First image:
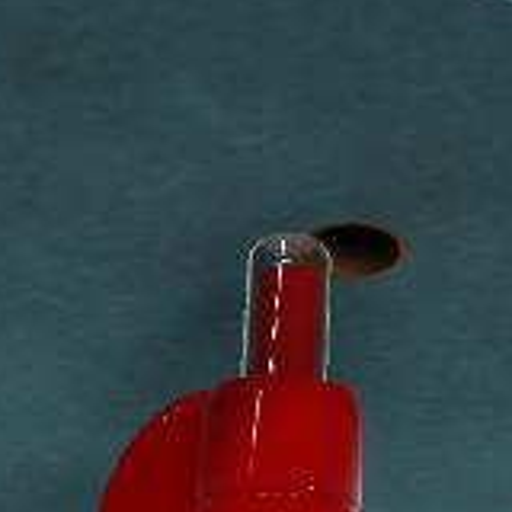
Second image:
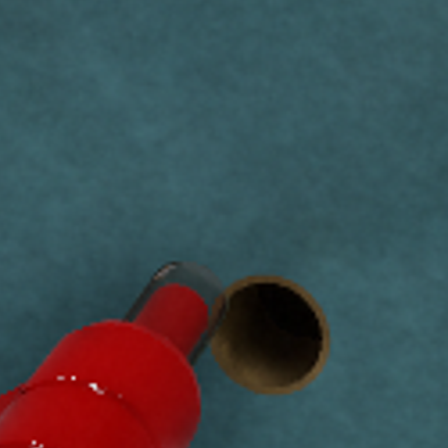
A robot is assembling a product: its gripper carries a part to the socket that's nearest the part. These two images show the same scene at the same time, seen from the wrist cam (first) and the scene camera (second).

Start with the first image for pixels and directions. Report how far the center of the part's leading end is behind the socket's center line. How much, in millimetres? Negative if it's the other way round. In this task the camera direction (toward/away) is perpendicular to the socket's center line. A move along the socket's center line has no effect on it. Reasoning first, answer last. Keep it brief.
The first image: leading end at (290, 241), socket at (348, 252)
The second image: leading end at (195, 287), socket at (268, 335)
Let g be the gap along the axis, d the offset away from the first image's camera, and s the offset to the right in the first image
s ≈ -3.7 mm
In the first image it looks -1.1 mm out along the axis: 0.81 g + 0.59 d + 0.01 s = -1.1
In the second image it looks -5.5 mm across the axis (right is positive): 0.74 d + 0.67 s = -5.5
Solving: g = 1.7 mm, d = -4.1 mm
Final answer: -4.1
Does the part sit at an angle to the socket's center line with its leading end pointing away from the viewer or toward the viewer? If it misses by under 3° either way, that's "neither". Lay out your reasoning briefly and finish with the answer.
If it were straight, the part would be seen about 53° from end-on
It's seen about 66° from end-on
Its back end leans 66 - 53 = 13° away from the viewer, so its leading end points toward the viewer
Final answer: Toward
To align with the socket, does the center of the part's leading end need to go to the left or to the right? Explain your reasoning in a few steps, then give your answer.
Leading end at (290, 241), socket at (348, 252)
Gap along the axis ≈ 1.6 mm
Pushed straight in, it lands at (289, 224)
Its miss has a component of 56.6 px to the left
Scale that way ≈ 15.16 px/mm
Offset = 56.6 / 15.16 = 3.7 mm
Final answer: Right
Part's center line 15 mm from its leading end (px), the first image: (281, 435)
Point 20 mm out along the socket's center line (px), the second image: (180, 438)
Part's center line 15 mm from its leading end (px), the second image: (112, 410)
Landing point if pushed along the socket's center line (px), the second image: (202, 280)
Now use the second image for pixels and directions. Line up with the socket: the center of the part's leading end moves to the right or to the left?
Right
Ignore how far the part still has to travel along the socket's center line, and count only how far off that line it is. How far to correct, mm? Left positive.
-4.3 mm
